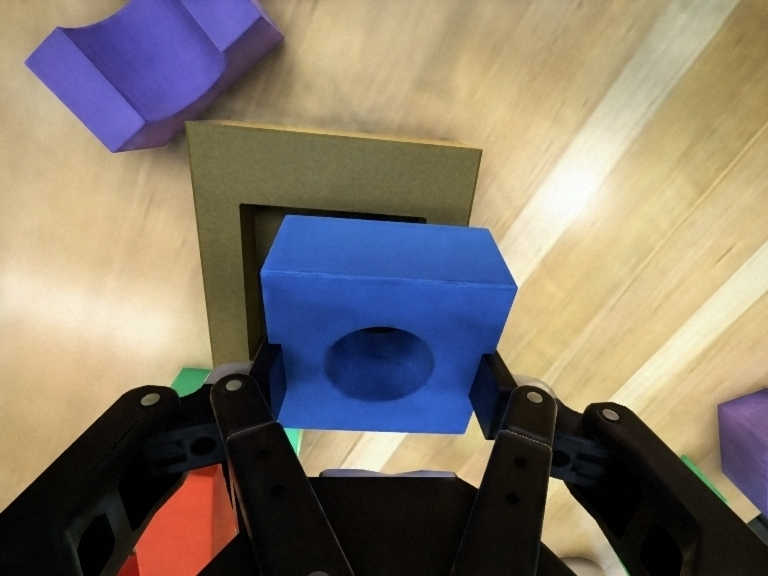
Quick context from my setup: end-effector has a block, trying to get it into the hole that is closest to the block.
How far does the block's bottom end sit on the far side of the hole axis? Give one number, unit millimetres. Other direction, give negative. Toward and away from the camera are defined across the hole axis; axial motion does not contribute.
-2.9
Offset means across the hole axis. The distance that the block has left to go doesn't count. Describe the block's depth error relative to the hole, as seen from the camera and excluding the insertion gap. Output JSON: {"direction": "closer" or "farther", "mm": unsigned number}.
{"direction": "closer", "mm": 2.9}
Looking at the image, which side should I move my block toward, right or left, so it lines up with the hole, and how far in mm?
Left, 21.4 mm
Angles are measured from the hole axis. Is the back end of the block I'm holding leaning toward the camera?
No.
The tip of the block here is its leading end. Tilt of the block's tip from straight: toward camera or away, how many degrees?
Toward, 12°
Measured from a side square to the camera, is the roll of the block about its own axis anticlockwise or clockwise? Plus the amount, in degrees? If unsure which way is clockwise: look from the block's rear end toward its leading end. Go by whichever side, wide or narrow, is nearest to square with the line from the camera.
6 degrees clockwise
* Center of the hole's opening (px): x=331, y=294
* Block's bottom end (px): x=380, y=301
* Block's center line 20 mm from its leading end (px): x=381, y=333
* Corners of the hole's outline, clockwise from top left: x=238, y=202, x=427, y=217, x=406, y=368, x=249, y=361
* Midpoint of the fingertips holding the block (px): x=379, y=333
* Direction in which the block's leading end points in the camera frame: [-0.02, -0.60, 0.80]
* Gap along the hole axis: 9.5 mm
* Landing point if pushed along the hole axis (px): x=379, y=291
